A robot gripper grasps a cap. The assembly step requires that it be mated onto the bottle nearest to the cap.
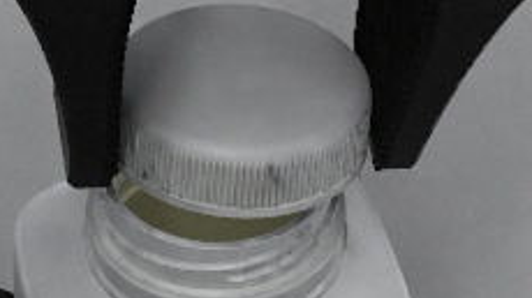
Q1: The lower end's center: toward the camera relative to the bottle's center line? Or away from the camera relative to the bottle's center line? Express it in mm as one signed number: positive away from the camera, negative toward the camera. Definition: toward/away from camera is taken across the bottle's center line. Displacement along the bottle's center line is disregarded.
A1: 0
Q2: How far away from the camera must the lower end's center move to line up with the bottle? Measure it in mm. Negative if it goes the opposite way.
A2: 0
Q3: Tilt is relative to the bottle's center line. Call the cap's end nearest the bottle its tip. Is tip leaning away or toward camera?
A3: toward
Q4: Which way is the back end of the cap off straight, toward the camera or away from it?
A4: Away from the camera, by 9°.
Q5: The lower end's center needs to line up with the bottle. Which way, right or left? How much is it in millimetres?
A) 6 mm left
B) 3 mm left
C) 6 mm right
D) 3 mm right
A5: B
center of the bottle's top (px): (216, 162)
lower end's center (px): (235, 136)
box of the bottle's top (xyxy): [99, 79, 334, 249]
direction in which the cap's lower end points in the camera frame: [-0.08, 0.78, 0.62]
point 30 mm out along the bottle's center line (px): (218, 19)
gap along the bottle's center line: 6 mm
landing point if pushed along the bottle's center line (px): (235, 163)
